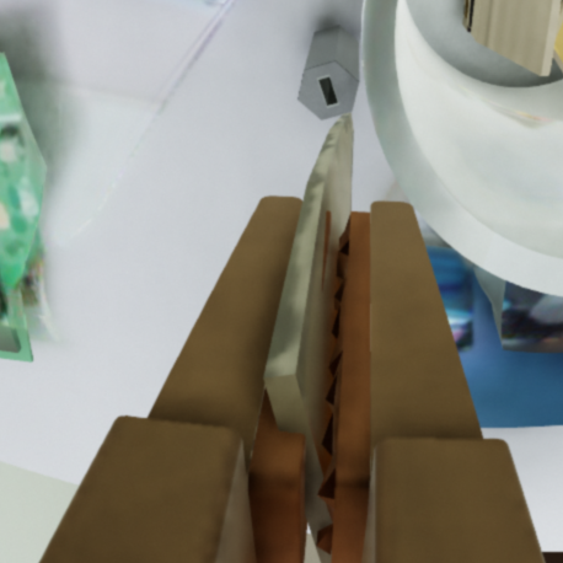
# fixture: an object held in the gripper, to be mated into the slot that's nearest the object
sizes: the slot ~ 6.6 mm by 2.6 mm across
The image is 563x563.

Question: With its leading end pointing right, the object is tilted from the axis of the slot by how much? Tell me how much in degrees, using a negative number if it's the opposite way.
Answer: +1.4

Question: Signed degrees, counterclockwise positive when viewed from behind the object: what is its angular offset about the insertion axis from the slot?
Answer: -5.5

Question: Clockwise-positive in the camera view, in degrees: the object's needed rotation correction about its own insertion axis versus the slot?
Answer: -5.5°

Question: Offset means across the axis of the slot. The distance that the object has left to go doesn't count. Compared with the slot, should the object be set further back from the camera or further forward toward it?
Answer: Further forward

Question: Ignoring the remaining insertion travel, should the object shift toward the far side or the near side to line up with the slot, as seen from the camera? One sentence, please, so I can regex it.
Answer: It should shift toward the near side.

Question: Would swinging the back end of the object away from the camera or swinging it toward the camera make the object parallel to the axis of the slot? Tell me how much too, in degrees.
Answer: Away, 9.3 deg

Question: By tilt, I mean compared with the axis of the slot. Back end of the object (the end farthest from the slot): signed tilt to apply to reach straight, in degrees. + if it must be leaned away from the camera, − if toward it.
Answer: 9.3°

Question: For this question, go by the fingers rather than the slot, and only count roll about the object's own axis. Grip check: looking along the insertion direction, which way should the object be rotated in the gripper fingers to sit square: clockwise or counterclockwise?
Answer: Clockwise

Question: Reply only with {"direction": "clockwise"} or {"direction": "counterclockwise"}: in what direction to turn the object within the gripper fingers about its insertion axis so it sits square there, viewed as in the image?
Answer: {"direction": "clockwise"}
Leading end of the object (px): [347, 115]
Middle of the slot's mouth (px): [328, 91]
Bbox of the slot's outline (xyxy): [318, 76, 338, 105]
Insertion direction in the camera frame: [0.03, -0.48, 0.88]
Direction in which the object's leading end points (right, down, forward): [0.04, -0.33, 0.94]
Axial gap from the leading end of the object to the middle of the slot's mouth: 7.7 mm
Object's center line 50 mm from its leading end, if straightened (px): [342, 235]
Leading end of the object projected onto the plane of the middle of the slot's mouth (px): [347, 103]
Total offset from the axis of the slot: 5.5 mm
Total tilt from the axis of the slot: 9.4 deg
